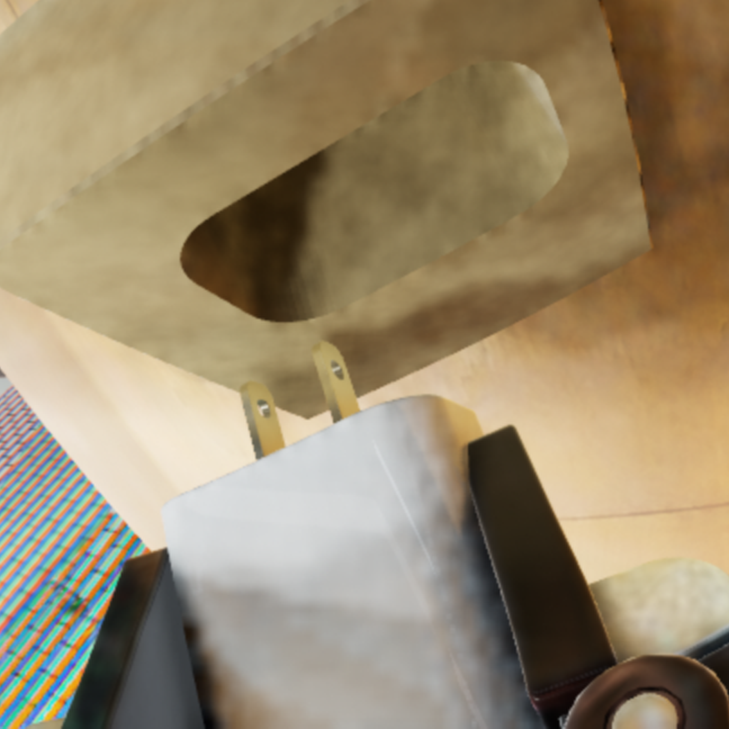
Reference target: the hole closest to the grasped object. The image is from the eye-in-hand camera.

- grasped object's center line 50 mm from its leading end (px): (387, 715)
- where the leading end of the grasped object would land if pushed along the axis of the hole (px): (285, 355)
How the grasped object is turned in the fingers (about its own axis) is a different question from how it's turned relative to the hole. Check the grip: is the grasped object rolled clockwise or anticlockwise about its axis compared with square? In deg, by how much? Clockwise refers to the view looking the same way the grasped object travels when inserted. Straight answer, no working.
anticlockwise, 12.5°
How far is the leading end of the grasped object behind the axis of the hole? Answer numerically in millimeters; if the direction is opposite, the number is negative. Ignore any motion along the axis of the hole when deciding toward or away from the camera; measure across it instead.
+26.9
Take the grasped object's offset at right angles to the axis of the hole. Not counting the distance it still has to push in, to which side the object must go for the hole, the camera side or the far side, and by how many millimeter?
To the camera side, 26.9 mm.
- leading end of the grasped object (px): (287, 364)
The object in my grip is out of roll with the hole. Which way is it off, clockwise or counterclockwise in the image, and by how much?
Counterclockwise, by 3.5°.
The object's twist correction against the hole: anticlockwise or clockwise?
The twist correction is clockwise.
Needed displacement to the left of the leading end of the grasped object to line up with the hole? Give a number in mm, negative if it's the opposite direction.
-16.7
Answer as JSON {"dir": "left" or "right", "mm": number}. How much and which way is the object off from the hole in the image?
{"dir": "left", "mm": 16.7}
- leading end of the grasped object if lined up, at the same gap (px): (388, 225)
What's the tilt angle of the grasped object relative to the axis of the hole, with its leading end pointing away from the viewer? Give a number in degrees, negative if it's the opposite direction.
+0.4
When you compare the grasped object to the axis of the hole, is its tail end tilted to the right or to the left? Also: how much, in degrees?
right, 2.3°
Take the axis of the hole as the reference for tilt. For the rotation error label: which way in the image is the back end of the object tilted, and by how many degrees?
Right, 2.3°
